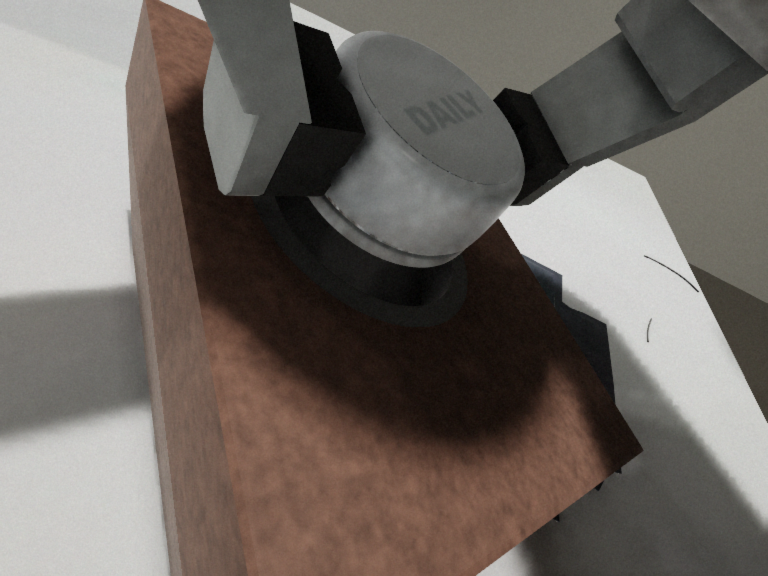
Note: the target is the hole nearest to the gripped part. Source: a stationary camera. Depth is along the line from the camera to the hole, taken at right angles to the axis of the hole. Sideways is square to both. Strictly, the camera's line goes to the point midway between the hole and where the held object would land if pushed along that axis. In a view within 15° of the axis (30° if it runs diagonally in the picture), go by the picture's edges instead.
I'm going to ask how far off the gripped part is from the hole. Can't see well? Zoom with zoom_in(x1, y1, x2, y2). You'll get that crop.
zoom_in(100, 50, 520, 470)
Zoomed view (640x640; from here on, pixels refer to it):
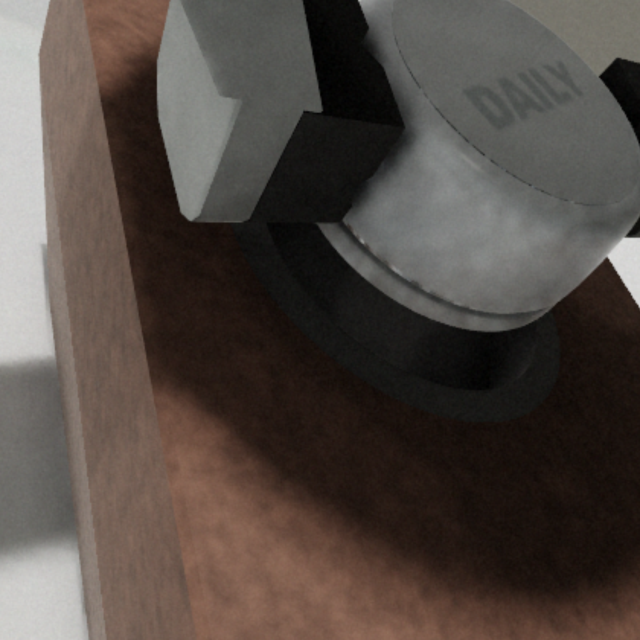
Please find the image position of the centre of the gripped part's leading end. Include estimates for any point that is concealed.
(439, 201)
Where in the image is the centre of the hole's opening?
(415, 253)
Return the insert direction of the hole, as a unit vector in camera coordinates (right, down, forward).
[-0.57, 0.56, 0.61]
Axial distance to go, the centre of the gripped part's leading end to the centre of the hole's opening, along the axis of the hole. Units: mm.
9 mm
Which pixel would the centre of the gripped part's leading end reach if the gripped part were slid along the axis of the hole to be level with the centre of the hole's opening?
(401, 248)
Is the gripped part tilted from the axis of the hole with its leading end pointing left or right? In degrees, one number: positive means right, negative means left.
1
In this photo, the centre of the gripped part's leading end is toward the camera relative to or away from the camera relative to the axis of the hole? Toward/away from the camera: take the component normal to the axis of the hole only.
Toward
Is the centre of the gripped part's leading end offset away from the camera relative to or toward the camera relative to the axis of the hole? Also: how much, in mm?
Toward, 1 mm
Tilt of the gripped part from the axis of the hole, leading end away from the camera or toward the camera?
Away
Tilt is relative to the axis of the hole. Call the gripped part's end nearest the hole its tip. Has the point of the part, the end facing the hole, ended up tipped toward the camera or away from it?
Away from it
